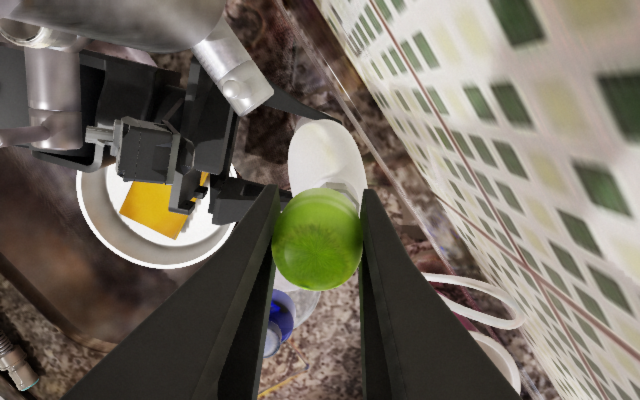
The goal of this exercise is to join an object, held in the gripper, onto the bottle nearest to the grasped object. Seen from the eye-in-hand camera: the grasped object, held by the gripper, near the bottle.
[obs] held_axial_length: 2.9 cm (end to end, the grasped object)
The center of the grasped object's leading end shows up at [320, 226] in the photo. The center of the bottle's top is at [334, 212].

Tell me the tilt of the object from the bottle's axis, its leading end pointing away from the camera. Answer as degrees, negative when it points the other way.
+4.7
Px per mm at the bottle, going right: 2.4
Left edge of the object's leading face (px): [280, 230]
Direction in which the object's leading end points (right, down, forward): [0.04, -0.18, 0.98]

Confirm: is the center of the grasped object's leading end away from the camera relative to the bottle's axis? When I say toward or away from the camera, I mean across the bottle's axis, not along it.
No

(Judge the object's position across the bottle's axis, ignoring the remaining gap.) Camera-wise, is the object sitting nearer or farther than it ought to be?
nearer

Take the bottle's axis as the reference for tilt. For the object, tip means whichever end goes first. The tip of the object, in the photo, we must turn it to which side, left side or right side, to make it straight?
left

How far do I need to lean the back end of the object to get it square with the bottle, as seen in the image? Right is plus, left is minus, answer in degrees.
2.5°
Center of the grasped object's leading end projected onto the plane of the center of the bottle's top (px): [319, 202]
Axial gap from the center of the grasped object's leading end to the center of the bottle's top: 30.4 mm
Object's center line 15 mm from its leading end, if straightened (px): [320, 243]
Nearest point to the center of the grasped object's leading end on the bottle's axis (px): [339, 238]
